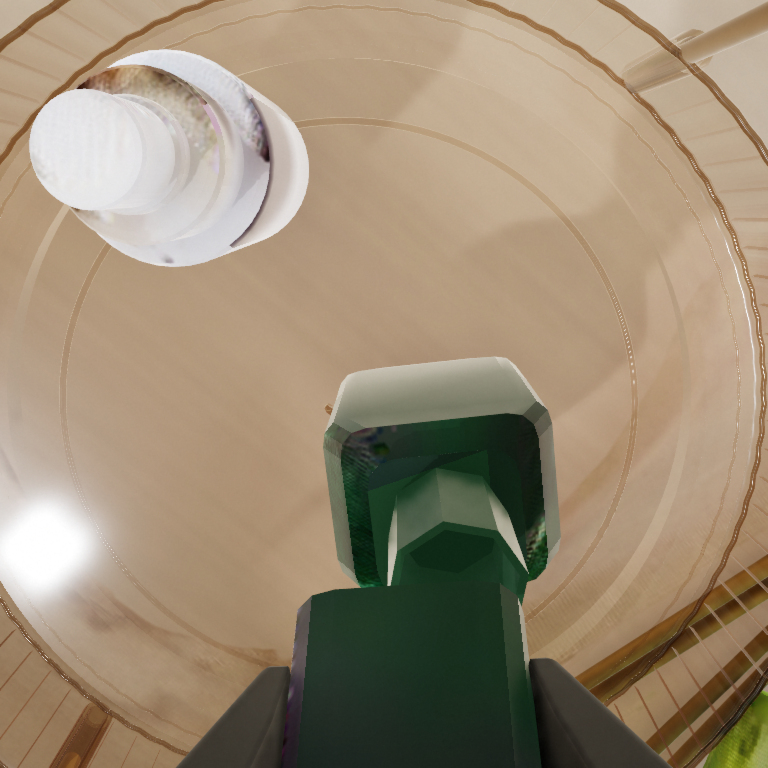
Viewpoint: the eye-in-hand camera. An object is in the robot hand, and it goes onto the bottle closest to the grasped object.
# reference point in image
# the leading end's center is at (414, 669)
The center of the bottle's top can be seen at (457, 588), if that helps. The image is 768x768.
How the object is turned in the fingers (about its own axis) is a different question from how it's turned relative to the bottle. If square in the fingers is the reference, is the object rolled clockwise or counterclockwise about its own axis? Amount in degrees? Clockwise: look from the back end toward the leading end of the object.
4° counterclockwise
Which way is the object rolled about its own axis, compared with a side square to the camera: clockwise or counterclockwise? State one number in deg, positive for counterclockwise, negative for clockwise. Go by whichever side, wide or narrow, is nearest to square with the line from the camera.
5
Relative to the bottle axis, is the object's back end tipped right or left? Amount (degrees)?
2° left
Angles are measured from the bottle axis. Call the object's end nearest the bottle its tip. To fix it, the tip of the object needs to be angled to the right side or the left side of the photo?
It needs to be angled to the left side.
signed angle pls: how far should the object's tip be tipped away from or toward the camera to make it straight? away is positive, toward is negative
+14°
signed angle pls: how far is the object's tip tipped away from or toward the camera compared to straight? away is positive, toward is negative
-14°
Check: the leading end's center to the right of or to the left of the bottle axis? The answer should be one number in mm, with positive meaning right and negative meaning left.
-8
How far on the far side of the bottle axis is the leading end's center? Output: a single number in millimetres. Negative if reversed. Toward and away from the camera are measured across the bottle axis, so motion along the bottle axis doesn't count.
-2
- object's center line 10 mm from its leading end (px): (414, 727)
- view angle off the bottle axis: 25°
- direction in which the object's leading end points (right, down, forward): [0.02, -0.44, 0.90]
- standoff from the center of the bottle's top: 29 mm
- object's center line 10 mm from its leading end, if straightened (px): (415, 710)
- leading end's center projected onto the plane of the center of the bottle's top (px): (410, 580)
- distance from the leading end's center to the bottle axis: 8 mm
